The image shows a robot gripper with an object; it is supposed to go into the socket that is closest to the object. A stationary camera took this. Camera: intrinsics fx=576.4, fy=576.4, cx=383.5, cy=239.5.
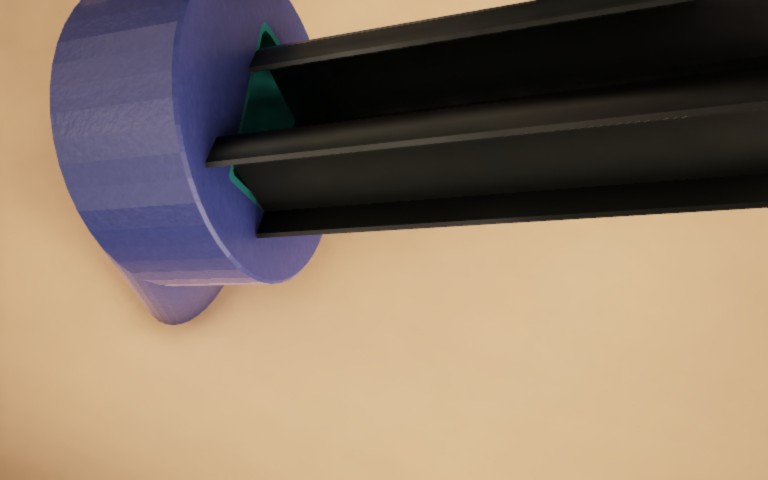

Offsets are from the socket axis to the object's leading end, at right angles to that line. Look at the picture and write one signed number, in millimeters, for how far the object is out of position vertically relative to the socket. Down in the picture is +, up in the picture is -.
+2 mm

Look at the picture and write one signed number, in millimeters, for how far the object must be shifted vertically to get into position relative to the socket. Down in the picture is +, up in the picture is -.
-2 mm

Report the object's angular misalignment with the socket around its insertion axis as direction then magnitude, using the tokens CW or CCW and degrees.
CW 14

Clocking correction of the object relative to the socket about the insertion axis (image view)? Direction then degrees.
CCW 14 deg

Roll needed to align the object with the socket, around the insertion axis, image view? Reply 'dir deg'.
ccw 14

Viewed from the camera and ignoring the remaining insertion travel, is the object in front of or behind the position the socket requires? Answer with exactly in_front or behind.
in_front
